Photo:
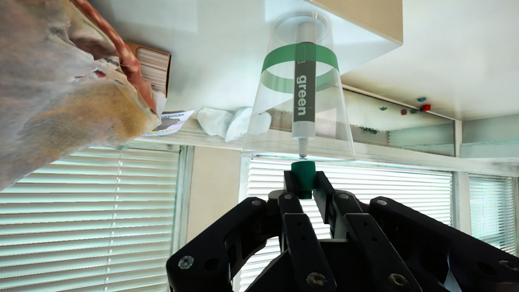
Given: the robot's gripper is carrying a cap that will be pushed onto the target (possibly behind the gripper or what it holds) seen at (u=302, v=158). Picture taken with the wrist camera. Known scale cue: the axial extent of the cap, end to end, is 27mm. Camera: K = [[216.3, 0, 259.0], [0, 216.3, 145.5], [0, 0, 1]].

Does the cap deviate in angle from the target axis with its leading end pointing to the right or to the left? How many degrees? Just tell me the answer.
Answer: 5 degrees left
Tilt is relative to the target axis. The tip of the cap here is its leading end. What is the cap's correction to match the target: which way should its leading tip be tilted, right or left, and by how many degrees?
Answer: Right, 5 degrees
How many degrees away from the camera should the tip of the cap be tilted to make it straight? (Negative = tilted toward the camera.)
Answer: -8°
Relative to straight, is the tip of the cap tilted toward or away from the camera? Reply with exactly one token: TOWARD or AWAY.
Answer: AWAY
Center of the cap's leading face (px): (302, 162)
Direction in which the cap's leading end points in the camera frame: [0.00, -0.96, 0.27]
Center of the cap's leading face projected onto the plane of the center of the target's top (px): (302, 158)
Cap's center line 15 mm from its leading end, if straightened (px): (302, 182)
